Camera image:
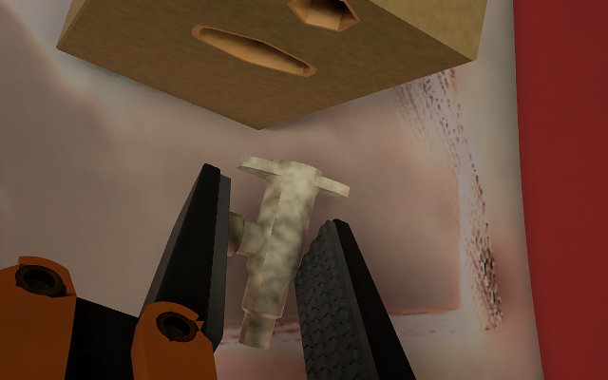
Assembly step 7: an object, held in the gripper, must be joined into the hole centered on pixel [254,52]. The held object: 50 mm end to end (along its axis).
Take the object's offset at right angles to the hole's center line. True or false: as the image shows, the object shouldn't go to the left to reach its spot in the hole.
False
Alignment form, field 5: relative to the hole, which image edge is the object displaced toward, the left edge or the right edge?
Right edge
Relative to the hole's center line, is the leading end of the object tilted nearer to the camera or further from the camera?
Nearer
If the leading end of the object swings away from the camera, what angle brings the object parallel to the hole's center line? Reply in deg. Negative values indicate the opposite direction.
2
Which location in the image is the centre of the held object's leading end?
(296, 167)
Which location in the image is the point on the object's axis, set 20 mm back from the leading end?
(279, 237)
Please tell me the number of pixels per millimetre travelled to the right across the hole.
3.5
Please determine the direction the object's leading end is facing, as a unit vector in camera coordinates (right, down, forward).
[0.23, -0.96, 0.17]
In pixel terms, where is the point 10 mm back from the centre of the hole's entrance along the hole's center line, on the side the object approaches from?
(246, 83)
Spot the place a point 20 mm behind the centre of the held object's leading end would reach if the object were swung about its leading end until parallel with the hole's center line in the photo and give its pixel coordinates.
(279, 237)
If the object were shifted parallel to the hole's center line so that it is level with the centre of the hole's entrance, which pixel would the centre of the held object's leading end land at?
(320, 68)
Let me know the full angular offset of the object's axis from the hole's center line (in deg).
2
